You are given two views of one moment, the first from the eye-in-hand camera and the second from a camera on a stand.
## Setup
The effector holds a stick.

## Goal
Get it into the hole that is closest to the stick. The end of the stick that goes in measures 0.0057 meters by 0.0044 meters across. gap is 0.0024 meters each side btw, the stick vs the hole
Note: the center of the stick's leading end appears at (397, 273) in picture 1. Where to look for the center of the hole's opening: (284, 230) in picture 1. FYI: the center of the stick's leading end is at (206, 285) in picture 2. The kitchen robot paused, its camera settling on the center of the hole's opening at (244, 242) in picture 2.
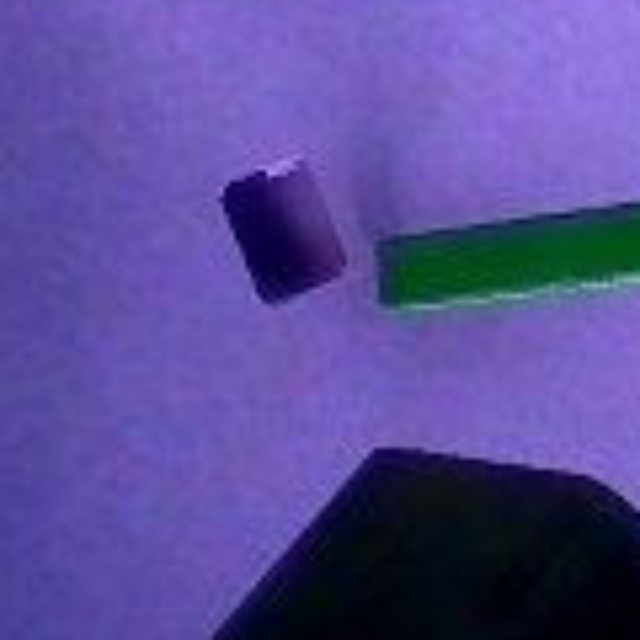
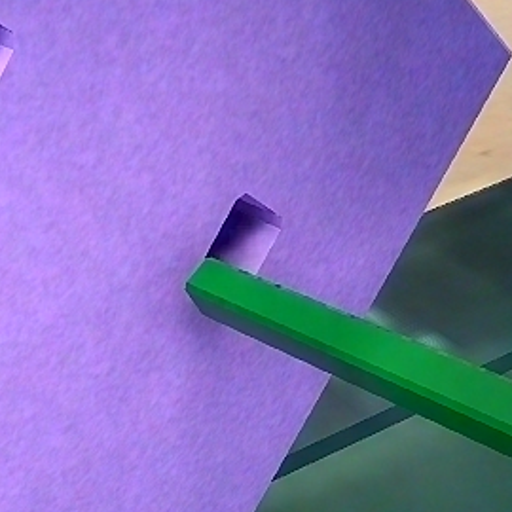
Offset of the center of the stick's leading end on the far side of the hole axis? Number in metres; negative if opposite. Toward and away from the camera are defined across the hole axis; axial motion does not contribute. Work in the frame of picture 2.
-0.007
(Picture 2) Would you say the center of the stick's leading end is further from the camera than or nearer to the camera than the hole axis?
nearer
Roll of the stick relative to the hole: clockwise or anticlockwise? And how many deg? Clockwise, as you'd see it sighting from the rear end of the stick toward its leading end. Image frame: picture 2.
clockwise, 19°
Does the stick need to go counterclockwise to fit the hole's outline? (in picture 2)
Yes
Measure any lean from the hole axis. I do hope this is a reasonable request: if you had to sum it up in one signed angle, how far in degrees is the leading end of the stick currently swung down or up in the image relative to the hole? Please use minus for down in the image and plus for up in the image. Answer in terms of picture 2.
-3°
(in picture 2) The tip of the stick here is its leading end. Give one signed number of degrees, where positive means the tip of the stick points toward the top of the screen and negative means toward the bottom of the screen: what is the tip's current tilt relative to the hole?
-3
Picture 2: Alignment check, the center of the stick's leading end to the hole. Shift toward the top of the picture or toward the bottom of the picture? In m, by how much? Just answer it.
up, 0.006 m
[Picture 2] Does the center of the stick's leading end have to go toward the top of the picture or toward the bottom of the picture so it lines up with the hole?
up
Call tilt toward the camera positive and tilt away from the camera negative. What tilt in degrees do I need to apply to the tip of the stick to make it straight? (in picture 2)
+8°
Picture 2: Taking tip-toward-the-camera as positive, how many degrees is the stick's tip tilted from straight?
-8 degrees
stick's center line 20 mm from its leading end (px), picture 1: (568, 250)
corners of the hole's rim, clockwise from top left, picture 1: (215, 189), (303, 150), (352, 270), (265, 313)
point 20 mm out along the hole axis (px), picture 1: (449, 166)
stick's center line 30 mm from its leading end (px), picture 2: (456, 394)
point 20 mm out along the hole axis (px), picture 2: (403, 317)
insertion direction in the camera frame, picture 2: [-0.60, -0.39, 0.70]
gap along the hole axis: 0.003 m
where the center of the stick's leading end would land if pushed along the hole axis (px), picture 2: (184, 275)
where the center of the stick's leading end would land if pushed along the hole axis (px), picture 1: (374, 282)
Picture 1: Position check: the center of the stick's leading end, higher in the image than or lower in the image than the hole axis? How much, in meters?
lower, 0.006 m
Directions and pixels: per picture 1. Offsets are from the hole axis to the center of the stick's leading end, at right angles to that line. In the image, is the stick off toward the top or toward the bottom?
Bottom
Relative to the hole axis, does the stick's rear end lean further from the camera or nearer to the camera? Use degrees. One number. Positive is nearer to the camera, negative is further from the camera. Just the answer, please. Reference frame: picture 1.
2
